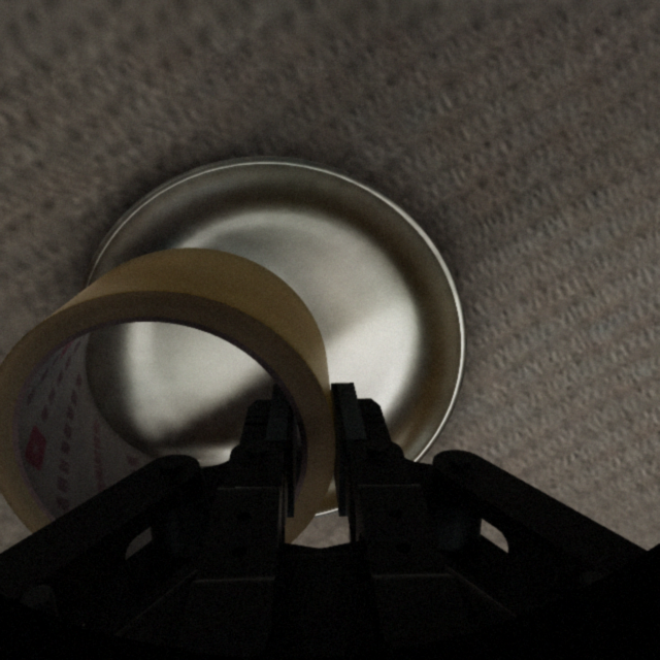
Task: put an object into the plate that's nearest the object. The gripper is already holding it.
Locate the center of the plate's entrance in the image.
[272, 360]

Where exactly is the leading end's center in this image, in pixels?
[195, 374]

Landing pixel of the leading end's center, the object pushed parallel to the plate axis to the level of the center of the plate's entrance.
[197, 370]

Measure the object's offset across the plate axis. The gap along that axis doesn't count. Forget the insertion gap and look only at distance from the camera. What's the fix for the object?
Move it toward the camera.

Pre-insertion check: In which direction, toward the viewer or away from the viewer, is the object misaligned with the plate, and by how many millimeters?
Away from the viewer, 12.6 mm

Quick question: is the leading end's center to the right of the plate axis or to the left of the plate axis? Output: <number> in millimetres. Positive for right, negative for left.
-24.2

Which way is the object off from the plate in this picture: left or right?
left

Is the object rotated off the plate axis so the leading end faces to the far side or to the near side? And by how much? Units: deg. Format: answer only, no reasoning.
1 degree to the far side
